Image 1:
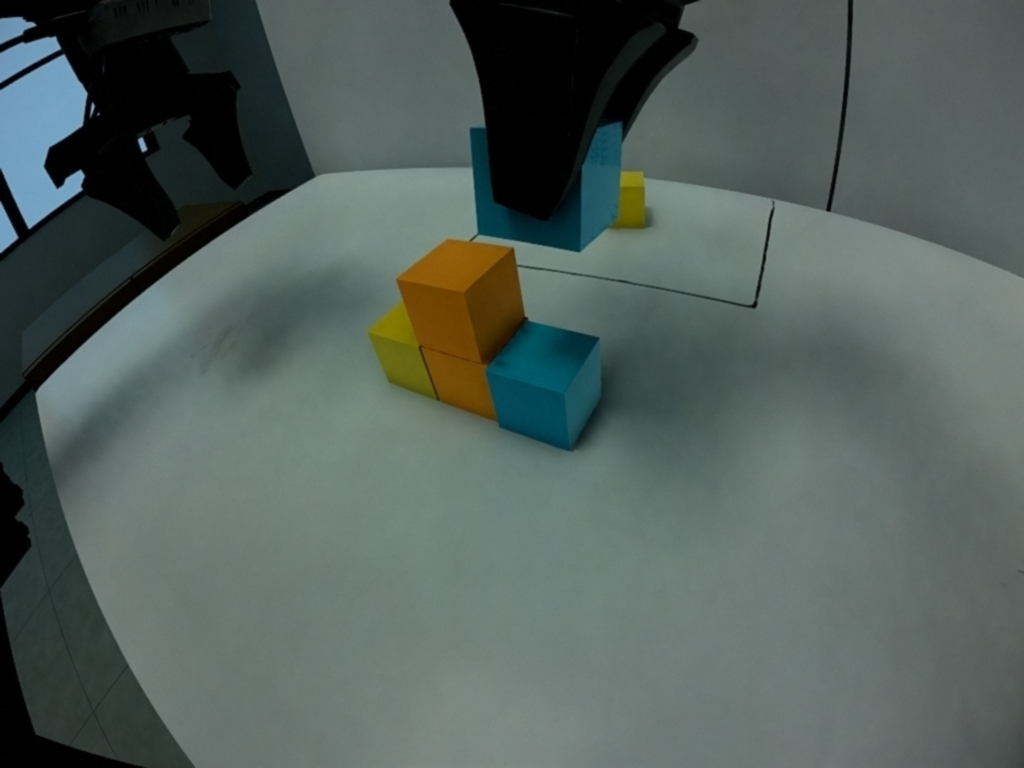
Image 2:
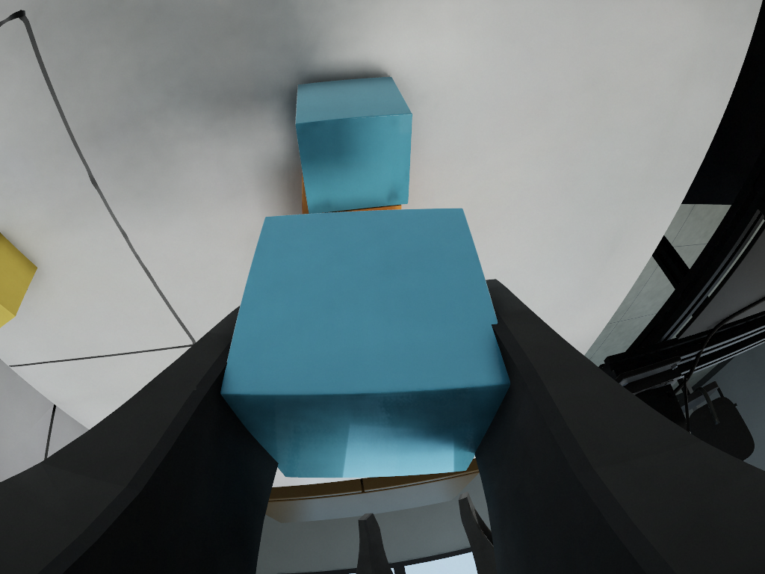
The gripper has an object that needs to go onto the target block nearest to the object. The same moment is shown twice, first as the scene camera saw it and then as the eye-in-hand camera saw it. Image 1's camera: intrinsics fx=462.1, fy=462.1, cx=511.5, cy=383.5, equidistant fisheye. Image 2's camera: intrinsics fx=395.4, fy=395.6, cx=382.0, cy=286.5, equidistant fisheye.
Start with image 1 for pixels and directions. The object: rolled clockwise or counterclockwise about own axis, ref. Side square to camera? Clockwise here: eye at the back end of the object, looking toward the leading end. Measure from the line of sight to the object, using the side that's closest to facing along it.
clockwise
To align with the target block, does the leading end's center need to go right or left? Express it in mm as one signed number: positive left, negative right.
9.7
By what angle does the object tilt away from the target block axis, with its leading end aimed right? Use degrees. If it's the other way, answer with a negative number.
-6
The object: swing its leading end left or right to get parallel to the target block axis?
right
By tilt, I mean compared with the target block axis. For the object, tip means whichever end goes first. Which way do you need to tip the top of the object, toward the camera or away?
toward
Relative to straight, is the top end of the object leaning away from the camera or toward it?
It leans 4 degrees away from the camera.
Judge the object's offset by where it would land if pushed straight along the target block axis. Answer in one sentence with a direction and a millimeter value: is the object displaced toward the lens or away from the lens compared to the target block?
It is displaced 1.0 mm toward the lens.
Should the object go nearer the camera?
No
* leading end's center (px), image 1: (551, 225)
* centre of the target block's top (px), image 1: (543, 353)
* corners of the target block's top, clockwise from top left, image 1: (526, 319), (600, 337), (564, 394), (483, 370)
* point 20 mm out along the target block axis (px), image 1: (538, 318)
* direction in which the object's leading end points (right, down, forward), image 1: [0.04, 0.77, 0.63]
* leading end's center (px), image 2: (367, 280)
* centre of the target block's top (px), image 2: (356, 166)
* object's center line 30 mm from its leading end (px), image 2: (370, 397)
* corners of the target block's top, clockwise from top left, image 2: (294, 123), (413, 113), (408, 204), (308, 215)
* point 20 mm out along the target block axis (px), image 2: (363, 198)
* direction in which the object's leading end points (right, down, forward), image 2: [-0.04, -0.73, 0.69]
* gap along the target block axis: 63.3 mm
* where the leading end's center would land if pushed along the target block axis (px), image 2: (344, 146)
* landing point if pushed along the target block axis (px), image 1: (564, 352)
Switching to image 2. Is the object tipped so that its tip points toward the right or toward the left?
Its tip points toward the right.
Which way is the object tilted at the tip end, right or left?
Right
